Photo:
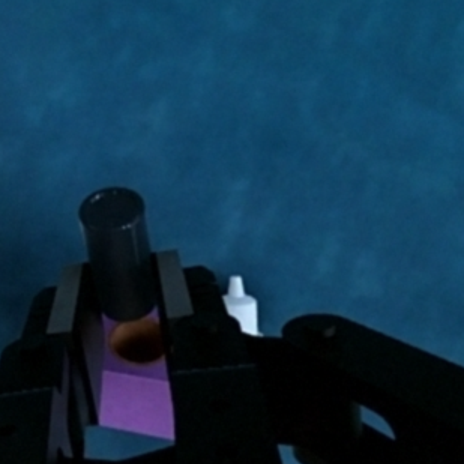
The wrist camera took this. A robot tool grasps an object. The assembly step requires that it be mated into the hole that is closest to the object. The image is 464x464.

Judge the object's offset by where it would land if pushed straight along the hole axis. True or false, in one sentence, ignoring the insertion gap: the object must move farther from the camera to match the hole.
True, it must move farther from the camera.
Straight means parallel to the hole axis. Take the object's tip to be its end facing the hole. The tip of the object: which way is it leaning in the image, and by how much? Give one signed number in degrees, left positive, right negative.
-6°
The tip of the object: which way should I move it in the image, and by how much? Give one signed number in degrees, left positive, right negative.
6°
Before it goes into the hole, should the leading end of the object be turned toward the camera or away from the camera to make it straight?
toward
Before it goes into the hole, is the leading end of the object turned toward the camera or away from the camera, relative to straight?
away
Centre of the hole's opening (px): (140, 340)
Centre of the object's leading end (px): (127, 299)
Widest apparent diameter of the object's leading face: 60 px
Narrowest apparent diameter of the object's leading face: 45 px
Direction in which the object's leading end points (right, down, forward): [0.17, 0.72, 0.67]
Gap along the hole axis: 19 mm
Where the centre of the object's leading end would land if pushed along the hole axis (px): (128, 348)
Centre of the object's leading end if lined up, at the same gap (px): (140, 290)
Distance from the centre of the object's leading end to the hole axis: 5 mm
